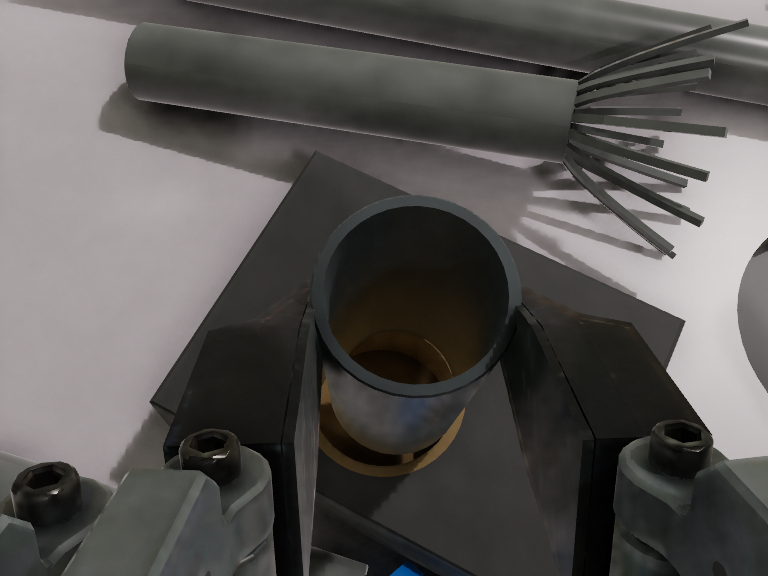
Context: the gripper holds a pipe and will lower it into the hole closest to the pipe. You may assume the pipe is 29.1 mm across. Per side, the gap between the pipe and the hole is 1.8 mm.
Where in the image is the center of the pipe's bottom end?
[396, 387]

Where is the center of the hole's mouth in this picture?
[383, 394]

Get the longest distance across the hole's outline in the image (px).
144 px

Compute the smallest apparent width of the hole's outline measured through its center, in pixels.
138 px

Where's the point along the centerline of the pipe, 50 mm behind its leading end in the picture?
[407, 332]

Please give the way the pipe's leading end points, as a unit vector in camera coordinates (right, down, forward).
[-0.02, 0.29, 0.96]

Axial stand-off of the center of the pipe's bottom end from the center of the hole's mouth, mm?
6.2 mm

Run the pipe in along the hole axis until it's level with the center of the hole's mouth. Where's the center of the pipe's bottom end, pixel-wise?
[395, 395]

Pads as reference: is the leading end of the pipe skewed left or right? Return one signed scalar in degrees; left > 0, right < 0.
1

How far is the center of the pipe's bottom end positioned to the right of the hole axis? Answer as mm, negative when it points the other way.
2.7

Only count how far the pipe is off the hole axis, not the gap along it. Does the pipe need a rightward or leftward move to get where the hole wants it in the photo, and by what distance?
Leftward, 2.7 mm

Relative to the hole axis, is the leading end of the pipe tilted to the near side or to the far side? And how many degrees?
far side, 7°

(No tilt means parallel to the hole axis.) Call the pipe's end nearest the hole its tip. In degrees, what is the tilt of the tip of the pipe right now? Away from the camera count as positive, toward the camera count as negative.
+7°

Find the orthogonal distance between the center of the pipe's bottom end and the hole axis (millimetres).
2.7 mm
